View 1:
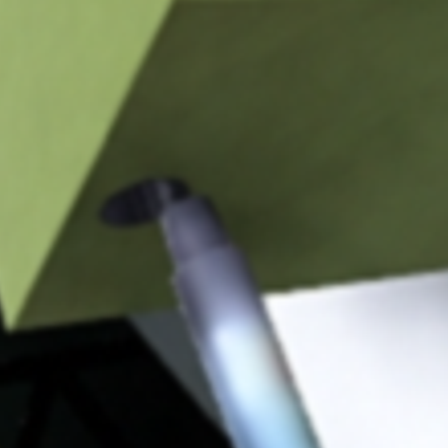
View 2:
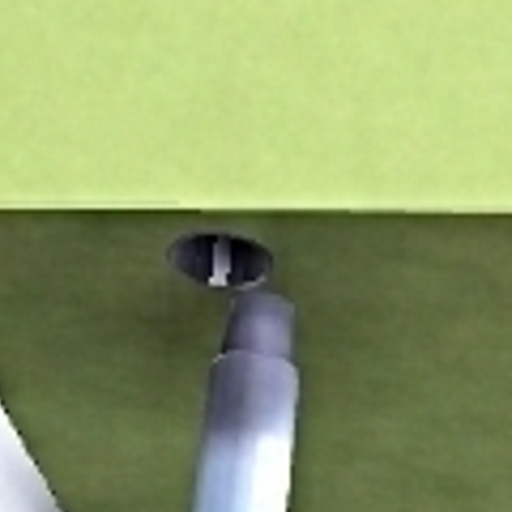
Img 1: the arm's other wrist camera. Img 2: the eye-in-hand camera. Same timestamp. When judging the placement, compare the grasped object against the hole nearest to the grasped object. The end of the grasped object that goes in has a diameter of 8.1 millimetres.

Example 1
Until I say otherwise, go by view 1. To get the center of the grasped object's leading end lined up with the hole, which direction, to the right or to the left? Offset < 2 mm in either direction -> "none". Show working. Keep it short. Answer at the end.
Leading end at (186, 209), hole at (144, 203)
Gap along the axis ≈ 3.2 mm
Pushed straight in, it lands at (177, 182)
Its miss has a component of 37.6 px to the right
Scale that way ≈ 9.53 px/mm
Offset = 37.6 / 9.53 = 3.9 mm
Answer: Left
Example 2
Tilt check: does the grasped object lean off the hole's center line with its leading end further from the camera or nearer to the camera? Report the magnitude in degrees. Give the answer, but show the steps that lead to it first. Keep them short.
If it were straight, the grasped object would be seen about 65° from end-on
It's seen about 68° from end-on
Its back end leans 68 - 65 = 3° further from the camera, so its leading end points nearer to the camera
Answer: Nearer, 3 degrees
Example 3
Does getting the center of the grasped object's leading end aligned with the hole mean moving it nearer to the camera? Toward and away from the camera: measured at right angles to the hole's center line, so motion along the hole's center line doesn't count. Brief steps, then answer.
View 1: leading end at (186, 209), hole at (144, 203)
View 2: leading end at (261, 305), hole at (220, 260)
Let g be the gap along the axis, d the offset away from view 1's camera, and s the offset to the right in view 1
s ≈ 3.9 mm
In view 1 it looks 1.9 mm out along the axis: 0.9 g + 0.43 d - 0.01 s = 1.9
In view 2 it looks 4.2 mm across the axis (right is positive): -0.78 d + 0.63 s = 4.2
Solving: g = 3.2 mm, d = -2.2 mm
Answer: No
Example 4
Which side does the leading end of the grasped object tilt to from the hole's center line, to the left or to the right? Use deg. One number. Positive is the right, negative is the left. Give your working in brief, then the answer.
Leading end at (186, 209)
20 mm back along its center line: (253, 385)
If it were straight, that would be at (244, 386)
The difference has a component of 9.0 px to the right
At about 9.95 px/mm, that's 9.0 / 9.95 = 0.9 mm
Its back end leans asin(0.9 / 20) = 3° that way, so its leading end points to the left
Answer: -3
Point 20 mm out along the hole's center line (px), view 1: (200, 375)
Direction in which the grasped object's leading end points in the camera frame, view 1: [-0.35, -0.92, 0.16]
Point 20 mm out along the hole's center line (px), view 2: (197, 460)
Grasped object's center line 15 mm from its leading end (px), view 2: (244, 458)
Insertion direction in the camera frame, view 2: [0.05, -0.86, 0.50]
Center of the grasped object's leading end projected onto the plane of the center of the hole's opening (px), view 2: (264, 275)
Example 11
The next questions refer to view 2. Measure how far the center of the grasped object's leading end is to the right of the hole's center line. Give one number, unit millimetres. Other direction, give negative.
4.2
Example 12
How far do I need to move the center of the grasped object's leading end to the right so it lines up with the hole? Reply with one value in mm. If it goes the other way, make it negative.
-4.2
